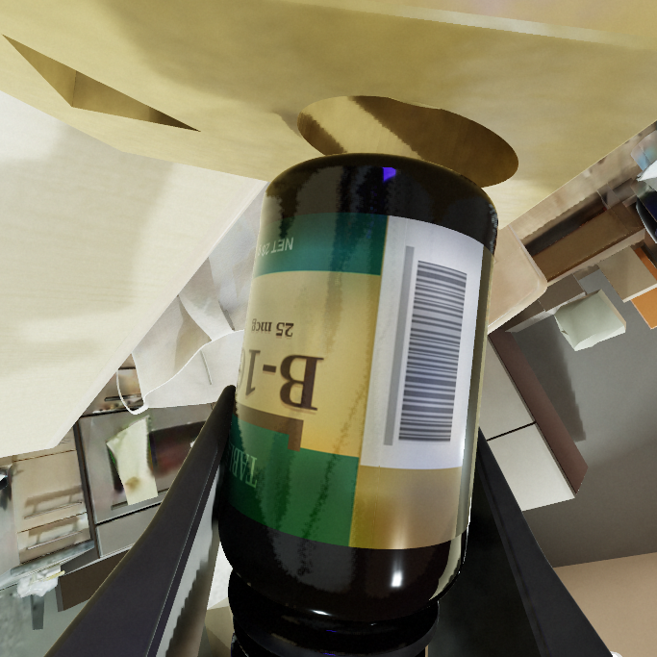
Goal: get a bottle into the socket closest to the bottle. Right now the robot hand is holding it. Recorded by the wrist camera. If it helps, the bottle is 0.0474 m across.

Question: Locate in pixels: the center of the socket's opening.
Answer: [403, 153]
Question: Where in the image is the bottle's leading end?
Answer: [378, 208]
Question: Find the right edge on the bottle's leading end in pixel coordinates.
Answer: [487, 221]
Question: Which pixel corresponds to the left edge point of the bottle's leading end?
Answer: [271, 196]
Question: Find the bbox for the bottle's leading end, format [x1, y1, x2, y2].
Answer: [269, 145, 494, 245]
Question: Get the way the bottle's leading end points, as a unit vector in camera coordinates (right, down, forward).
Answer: [0.12, -0.99, 0.08]
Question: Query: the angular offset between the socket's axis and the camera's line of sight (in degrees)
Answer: 72°
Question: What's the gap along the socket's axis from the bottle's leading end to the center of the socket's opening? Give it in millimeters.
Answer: 13.9 mm
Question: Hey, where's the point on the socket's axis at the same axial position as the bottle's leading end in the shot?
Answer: [388, 216]
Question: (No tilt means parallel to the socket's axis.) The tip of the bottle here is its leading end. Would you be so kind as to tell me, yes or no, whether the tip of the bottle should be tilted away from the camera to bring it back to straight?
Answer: No
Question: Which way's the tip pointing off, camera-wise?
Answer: Away from the camera.
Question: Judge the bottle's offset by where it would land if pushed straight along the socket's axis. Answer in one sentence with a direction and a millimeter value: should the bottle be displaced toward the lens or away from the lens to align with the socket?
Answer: It should be displaced 6.5 mm away from the lens.
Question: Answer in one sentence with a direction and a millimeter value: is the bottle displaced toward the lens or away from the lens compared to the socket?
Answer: It is displaced 6.5 mm toward the lens.
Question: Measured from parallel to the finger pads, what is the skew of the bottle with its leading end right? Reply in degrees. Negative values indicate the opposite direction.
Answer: 0
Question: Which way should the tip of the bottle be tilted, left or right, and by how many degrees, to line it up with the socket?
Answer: Right, 7 degrees
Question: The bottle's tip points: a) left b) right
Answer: a
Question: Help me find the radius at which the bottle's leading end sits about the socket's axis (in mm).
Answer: 6.9 mm
